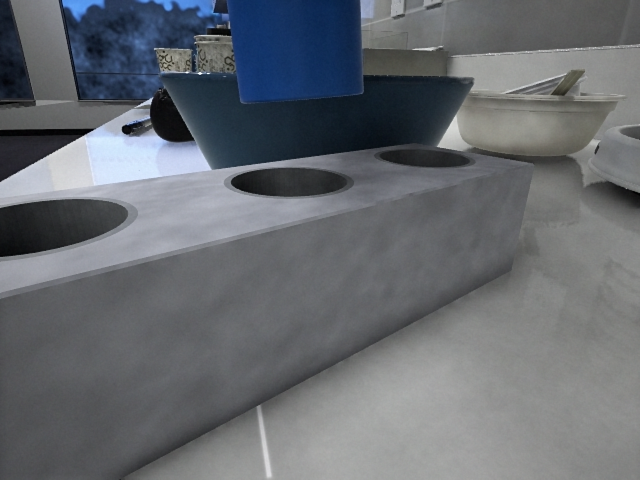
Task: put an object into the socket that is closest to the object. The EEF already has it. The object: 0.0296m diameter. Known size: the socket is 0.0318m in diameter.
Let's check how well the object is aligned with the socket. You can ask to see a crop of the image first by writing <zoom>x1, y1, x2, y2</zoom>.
<zoom>160, 0, 450, 290</zoom>
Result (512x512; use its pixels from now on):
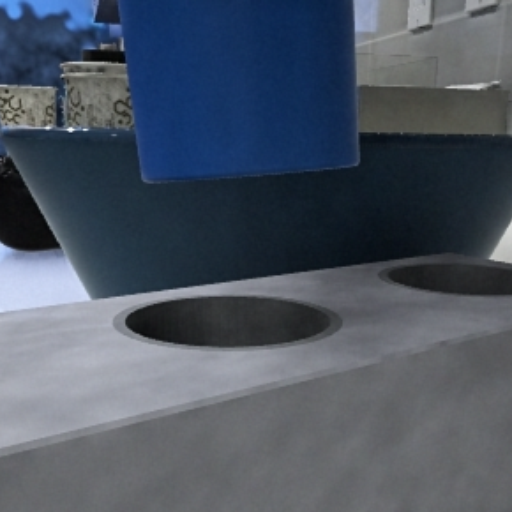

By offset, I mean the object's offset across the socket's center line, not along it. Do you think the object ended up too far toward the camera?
Yes

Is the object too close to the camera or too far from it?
Too close

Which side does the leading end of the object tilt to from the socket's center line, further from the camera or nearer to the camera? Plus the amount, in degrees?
2 degrees nearer

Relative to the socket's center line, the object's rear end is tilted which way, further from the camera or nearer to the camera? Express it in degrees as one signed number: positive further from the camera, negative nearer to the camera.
+2

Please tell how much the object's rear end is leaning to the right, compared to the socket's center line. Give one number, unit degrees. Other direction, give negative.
-5

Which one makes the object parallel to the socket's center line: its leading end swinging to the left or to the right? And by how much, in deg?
5 degrees left

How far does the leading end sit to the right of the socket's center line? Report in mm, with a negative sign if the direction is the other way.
+3

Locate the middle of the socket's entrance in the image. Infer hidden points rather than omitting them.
(228, 318)

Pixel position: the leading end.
(251, 174)

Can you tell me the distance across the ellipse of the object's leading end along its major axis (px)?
218

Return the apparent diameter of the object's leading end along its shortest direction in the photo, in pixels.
4

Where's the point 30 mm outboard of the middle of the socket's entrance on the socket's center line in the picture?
(226, 108)

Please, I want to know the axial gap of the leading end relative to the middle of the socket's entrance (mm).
22

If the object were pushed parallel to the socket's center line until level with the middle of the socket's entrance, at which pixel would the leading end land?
(251, 328)

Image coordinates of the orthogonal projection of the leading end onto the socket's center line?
(227, 171)
